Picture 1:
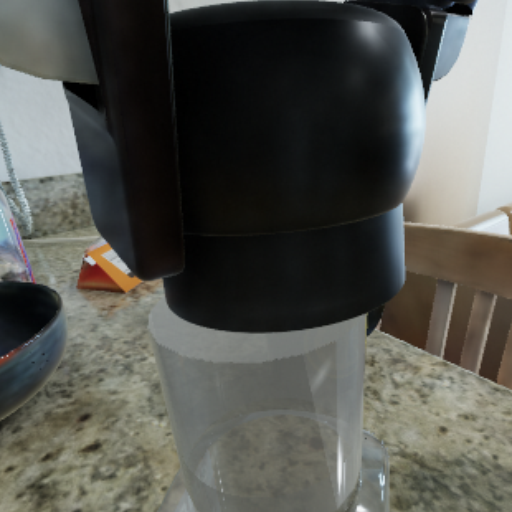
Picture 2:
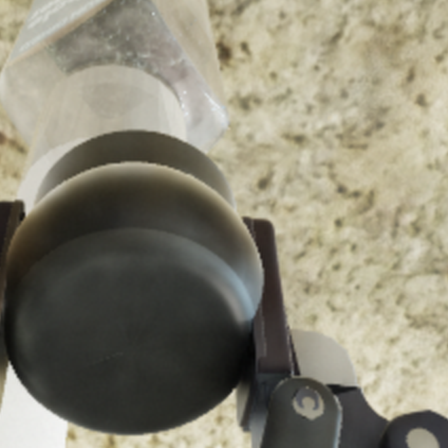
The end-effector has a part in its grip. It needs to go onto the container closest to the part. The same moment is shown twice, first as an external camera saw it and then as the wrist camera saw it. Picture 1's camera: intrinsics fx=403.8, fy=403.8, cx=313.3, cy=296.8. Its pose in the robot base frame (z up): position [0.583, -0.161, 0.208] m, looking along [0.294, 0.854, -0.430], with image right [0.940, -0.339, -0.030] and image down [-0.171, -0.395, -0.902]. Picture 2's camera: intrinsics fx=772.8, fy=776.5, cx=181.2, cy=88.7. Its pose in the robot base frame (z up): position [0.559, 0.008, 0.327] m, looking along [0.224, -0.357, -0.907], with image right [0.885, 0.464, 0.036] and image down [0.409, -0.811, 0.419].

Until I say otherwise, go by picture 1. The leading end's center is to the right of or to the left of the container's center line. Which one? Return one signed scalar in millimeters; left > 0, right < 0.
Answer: -5.9
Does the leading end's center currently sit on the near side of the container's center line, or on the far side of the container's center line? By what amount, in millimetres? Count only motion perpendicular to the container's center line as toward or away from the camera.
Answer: far side, 4.3 mm
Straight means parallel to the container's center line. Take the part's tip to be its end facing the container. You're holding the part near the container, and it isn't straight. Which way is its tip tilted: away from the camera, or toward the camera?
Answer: toward
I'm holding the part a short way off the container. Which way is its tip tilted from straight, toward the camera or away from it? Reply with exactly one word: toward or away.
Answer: toward
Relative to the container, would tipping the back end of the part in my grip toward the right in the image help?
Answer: Yes
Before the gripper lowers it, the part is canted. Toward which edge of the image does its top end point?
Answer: Left
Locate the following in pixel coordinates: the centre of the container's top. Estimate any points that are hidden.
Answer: [259, 302]
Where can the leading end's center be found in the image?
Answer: [286, 278]
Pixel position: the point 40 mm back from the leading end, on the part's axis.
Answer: [263, 55]
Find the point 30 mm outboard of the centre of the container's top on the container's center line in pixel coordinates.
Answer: [243, 140]
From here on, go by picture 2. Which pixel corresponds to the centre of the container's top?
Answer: [104, 214]
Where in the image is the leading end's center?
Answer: [135, 222]
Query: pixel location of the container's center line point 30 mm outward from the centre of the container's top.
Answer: [96, 299]
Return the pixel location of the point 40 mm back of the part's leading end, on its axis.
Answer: [131, 336]
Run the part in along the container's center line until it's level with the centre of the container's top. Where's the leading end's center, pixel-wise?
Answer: [135, 215]
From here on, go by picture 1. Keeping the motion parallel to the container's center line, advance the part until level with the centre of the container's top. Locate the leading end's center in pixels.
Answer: [287, 290]
